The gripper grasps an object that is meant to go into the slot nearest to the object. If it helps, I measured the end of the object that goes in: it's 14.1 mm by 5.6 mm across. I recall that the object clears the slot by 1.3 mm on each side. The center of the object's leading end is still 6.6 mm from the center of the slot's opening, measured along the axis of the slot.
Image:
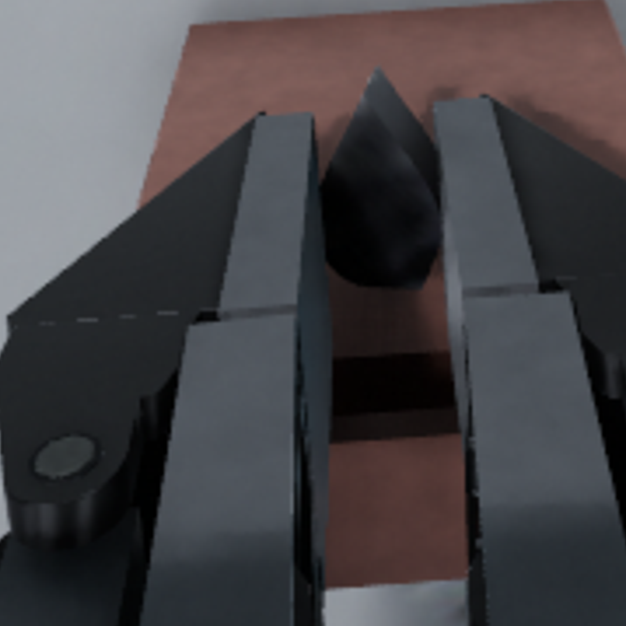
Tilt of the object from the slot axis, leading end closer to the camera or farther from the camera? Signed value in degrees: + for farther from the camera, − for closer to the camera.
+5

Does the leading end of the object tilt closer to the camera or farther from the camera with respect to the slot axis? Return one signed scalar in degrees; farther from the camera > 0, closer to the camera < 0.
+5
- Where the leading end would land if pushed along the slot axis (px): [389, 321]

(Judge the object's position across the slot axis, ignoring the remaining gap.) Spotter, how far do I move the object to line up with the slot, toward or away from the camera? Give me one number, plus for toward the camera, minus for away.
+9 mm

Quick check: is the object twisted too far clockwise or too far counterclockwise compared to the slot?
clockwise

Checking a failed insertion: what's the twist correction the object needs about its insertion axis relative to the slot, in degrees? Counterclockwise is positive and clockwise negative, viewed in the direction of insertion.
16°
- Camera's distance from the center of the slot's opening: 14.2 cm

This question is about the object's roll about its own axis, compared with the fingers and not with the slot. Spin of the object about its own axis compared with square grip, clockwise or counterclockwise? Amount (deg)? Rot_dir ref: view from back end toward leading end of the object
17° clockwise
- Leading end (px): [386, 271]
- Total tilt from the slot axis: 5°
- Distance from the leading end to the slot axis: 9 mm
